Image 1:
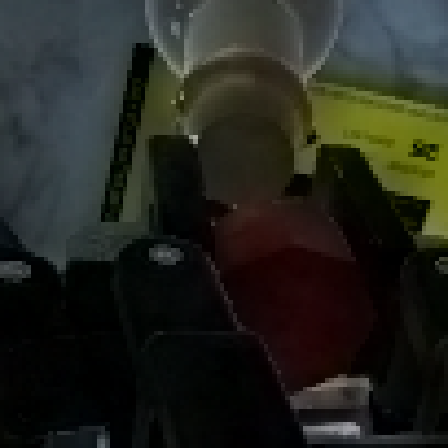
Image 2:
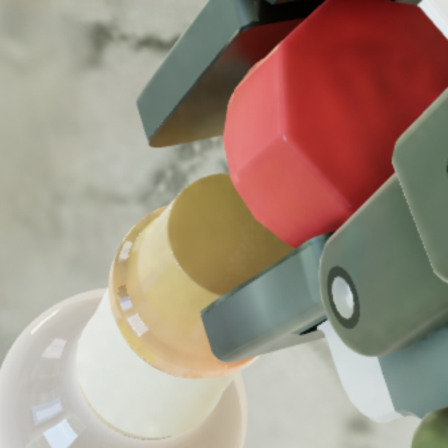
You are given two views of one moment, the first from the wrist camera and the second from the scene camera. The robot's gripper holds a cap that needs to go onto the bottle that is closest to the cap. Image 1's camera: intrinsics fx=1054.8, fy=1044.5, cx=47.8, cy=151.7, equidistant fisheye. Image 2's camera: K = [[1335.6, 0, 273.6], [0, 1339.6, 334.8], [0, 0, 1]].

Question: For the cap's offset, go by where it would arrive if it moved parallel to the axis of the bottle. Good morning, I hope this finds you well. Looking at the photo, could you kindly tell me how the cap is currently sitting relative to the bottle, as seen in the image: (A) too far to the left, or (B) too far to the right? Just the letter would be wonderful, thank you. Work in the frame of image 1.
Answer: B
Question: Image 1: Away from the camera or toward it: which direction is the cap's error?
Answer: Away from the camera.
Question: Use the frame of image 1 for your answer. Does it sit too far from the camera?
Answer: Yes.
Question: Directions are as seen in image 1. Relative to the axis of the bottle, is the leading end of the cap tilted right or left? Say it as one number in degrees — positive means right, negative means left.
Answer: -9
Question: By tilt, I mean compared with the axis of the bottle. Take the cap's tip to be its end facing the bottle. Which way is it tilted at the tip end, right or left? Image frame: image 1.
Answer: left
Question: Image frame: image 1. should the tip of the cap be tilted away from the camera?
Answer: no
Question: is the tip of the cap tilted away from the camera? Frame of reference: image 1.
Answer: yes
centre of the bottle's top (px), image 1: (242, 162)
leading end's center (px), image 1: (270, 271)
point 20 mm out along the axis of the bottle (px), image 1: (241, 220)
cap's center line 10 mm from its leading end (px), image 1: (283, 307)
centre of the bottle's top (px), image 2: (234, 234)
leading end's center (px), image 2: (323, 151)
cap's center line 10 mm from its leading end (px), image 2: (365, 119)
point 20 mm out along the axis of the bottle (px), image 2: (276, 168)
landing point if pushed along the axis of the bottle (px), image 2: (244, 265)
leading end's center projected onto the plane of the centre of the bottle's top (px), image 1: (268, 166)
